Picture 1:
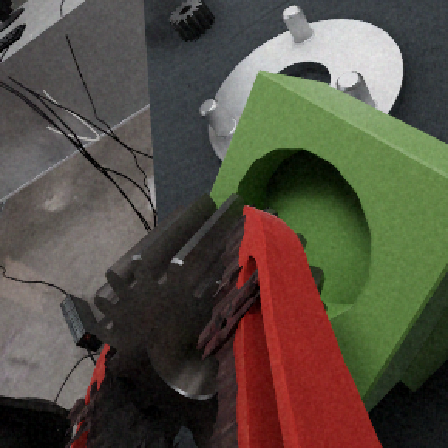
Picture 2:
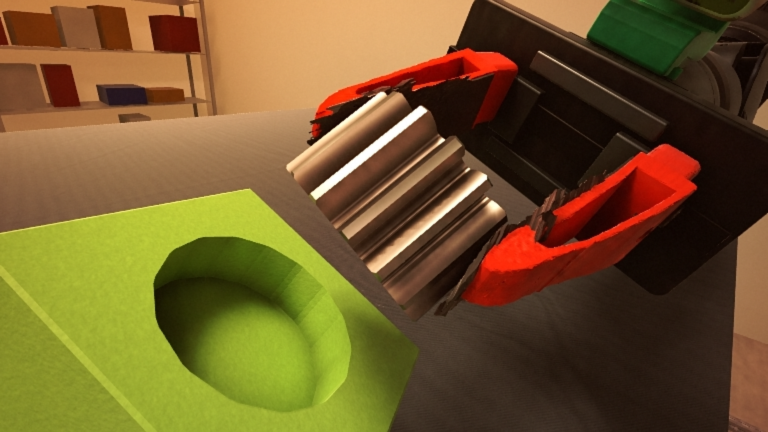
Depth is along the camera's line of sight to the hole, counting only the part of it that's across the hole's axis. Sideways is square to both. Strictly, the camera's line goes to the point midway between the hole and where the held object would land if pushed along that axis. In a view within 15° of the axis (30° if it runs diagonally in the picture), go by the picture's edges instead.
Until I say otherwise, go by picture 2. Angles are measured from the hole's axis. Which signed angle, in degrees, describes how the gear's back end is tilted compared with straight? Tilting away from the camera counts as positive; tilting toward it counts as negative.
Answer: +25°
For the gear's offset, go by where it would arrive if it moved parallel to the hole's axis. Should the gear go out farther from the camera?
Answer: No
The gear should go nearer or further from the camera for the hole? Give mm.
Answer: Nearer, 4 mm.
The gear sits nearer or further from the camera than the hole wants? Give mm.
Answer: Further, 4 mm.
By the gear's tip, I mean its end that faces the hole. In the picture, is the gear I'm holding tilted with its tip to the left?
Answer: Yes
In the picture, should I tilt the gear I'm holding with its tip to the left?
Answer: No
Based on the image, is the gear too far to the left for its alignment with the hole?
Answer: No
